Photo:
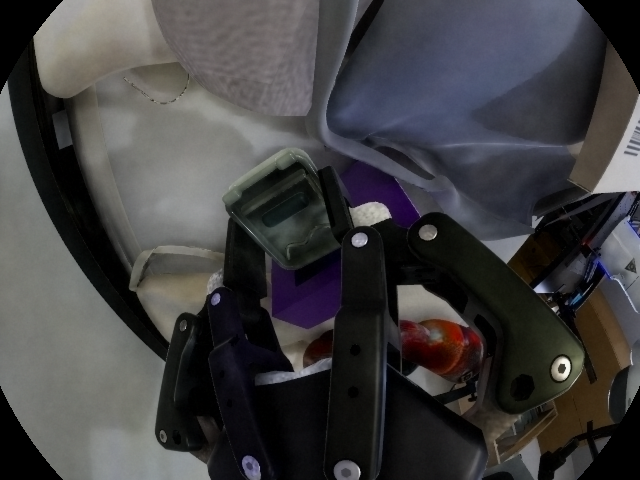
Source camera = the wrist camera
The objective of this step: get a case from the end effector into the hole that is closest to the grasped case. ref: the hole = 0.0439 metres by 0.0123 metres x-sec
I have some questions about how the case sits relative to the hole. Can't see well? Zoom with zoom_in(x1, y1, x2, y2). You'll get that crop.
zoom_in(190, 130, 450, 390)
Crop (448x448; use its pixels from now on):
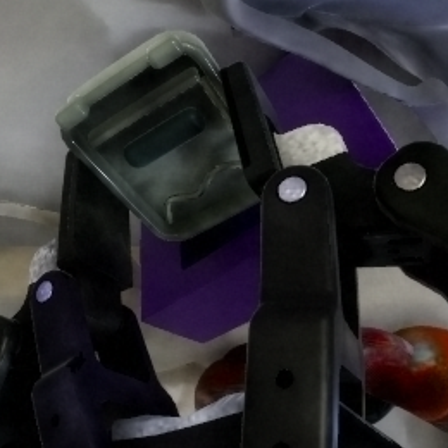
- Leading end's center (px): (226, 208)
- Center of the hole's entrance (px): (229, 224)
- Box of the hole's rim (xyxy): [179, 172, 291, 271]
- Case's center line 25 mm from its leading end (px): (183, 153)
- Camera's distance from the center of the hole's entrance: 13.1 cm
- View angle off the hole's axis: 50 degrees
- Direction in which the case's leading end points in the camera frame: [0.48, 0.63, 0.61]
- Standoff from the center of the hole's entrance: 3.2 mm
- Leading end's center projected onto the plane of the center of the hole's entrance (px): (233, 213)
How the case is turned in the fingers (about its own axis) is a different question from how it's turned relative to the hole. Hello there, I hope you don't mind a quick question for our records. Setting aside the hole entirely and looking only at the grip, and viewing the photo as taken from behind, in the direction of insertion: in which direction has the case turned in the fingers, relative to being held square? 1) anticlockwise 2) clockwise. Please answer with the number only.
1
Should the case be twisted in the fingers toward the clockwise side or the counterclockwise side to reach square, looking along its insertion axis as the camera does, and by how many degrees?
the clockwise side, 6 degrees
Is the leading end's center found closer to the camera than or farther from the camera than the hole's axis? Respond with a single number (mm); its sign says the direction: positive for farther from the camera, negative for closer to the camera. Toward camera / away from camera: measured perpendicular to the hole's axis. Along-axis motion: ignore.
1.8
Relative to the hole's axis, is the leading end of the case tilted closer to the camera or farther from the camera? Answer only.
Farther
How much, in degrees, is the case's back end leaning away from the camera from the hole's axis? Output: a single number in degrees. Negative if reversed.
-3
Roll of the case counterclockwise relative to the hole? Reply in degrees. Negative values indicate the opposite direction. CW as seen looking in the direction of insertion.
6
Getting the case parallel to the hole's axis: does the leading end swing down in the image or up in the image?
Up
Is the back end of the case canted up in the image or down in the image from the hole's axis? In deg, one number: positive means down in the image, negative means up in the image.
-13
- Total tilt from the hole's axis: 13 degrees
